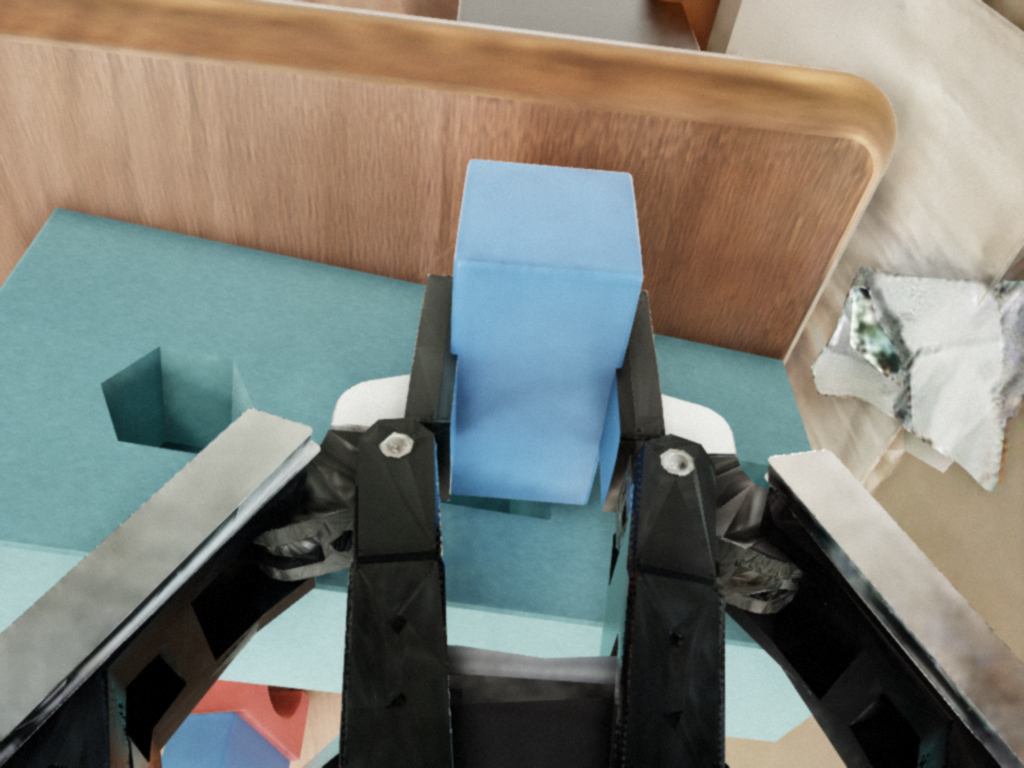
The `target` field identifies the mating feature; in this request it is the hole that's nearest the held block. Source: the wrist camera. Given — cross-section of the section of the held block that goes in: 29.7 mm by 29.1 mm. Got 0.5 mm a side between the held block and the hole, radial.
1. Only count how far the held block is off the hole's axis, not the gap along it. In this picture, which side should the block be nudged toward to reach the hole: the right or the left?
It should be nudged toward the left.

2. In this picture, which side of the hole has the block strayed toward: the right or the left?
It has strayed toward the right.

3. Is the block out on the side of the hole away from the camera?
Yes

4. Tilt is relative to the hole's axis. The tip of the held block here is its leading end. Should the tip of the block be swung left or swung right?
It should be swung left.

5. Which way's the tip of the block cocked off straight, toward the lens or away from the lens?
Away

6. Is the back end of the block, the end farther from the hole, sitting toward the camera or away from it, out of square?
Toward the camera

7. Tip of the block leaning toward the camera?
No

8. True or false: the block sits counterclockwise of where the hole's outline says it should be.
False.

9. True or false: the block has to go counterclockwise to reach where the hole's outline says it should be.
True.

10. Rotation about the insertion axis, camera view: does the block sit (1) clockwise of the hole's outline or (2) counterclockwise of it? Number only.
1
